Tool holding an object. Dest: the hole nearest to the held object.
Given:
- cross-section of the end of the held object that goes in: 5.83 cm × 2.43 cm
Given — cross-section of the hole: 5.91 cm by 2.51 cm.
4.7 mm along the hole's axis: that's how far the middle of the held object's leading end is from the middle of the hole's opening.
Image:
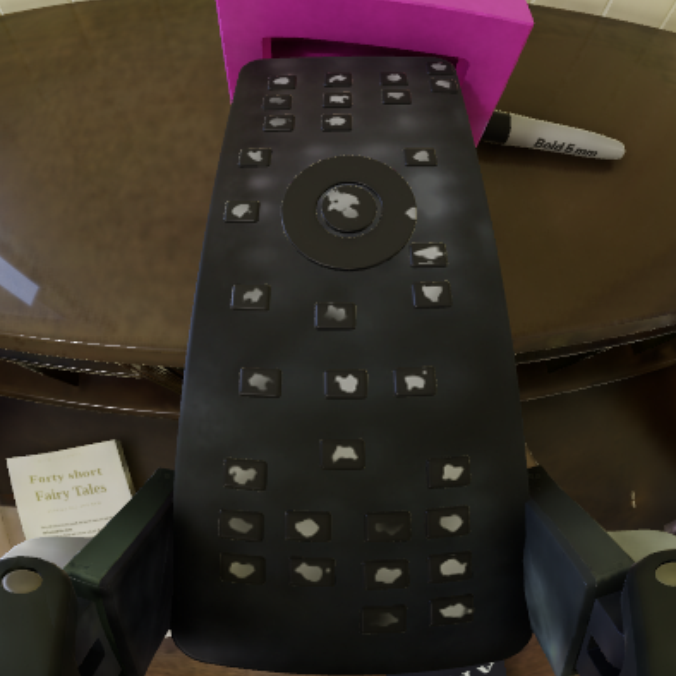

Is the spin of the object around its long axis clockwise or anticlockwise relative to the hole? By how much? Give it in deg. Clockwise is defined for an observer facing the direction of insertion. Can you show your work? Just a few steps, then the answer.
Across its leading end, its midline runs from [254, 87] to [441, 85]
Matched to the hole, that would run from [253, 80] to [439, 91]
So it's rolled about 5° anticlockwise
So: Anticlockwise, 5°
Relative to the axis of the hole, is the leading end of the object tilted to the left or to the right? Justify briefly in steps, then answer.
Leading end at [347, 85]
50 mm back along its center line: [349, 239]
If it were straight, that would be at [330, 244]
The difference has a component of 18.1 px to the right
At about 4.54 px/mm, that's 18.1 / 4.54 = 4.0 mm
Its back end leans asin(4.0 / 50) = 5° that way, so its leading end points to the left
So: Left
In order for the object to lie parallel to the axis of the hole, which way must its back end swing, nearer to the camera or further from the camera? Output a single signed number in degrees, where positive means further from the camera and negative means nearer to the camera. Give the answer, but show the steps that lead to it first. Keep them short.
Leading end at [347, 85]
50 mm back along its center line: [349, 239]
If it were straight, that would be at [330, 244]
The difference has a component of 5.9 px nearer to the camera
At about 1.96 px/mm, that's 5.9 / 1.96 = 3.0 mm
Its back end leans asin(3.0 / 50) = 3° that way, so its leading end points further from the camera
So: 3
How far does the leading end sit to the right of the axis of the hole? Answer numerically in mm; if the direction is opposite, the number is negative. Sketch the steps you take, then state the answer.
Leading end at [347, 85], hole at [362, 77]
Gap along the axis ≈ 4.7 mm
Pushed straight in, it lands at [348, 73]
Its miss has a component of 14.0 px to the left
Scale that way ≈ 3.42 px/mm
Offset = 14.0 / 3.42 = 4.1 mm
So: -4.1
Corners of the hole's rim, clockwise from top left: [261, 34], [471, 59], [449, 117], [265, 96]
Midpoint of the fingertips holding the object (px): [350, 511]
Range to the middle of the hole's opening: 13.6 cm
